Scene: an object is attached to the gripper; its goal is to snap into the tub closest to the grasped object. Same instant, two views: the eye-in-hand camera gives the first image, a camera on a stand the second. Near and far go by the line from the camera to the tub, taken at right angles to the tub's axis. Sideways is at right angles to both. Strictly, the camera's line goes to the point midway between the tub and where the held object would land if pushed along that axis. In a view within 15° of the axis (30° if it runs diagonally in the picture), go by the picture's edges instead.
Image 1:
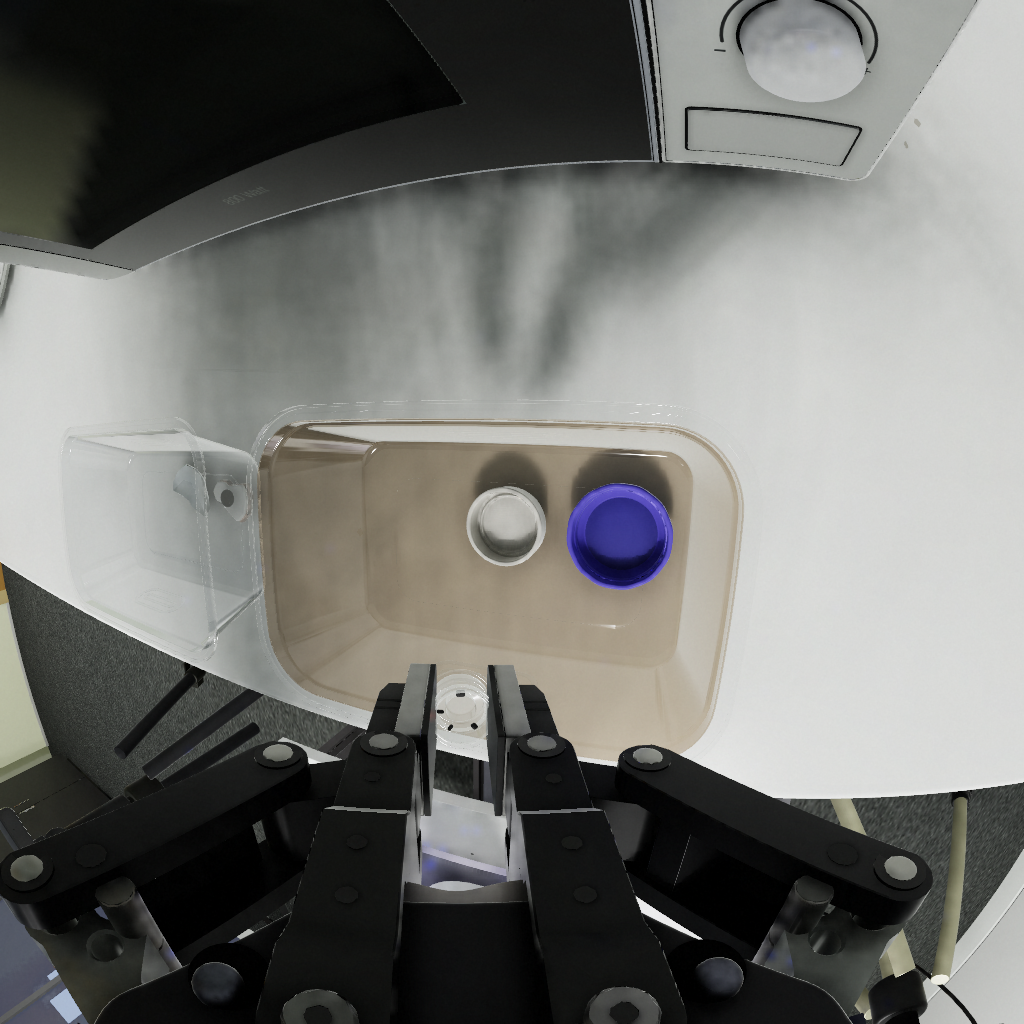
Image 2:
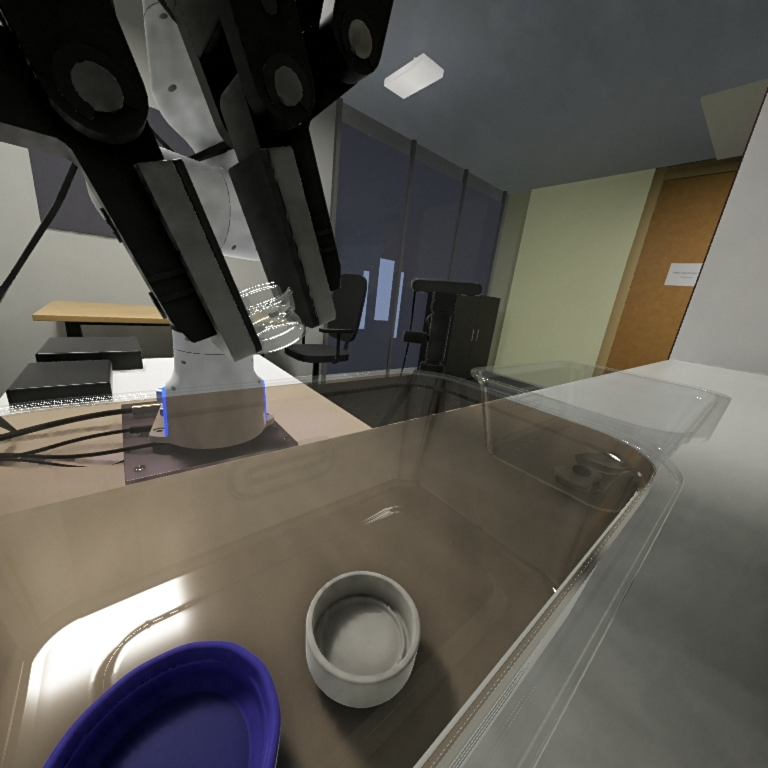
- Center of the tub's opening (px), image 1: (454, 591)
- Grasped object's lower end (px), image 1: (459, 699)
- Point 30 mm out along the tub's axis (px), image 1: (406, 624)
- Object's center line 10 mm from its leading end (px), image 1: (462, 716)
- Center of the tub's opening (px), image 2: (352, 440)
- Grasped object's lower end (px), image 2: (276, 337)
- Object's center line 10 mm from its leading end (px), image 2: (260, 302)
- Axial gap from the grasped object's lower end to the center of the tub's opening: 22.4 mm
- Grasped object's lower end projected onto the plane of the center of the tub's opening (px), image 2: (275, 415)
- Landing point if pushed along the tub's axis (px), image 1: (487, 666)

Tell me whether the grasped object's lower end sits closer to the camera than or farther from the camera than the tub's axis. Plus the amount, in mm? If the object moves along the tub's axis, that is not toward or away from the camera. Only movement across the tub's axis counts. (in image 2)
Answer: 15.1 mm farther

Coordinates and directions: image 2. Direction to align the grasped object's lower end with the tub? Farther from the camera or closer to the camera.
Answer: Closer

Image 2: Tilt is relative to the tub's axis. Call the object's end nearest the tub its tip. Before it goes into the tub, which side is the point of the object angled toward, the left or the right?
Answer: It's angled toward the right.

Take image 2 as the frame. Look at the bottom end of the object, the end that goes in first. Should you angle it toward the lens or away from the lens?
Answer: toward

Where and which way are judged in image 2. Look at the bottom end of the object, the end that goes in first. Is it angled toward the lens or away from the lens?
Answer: away

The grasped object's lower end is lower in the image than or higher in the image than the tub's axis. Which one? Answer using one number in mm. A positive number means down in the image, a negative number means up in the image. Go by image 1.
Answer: +23.7
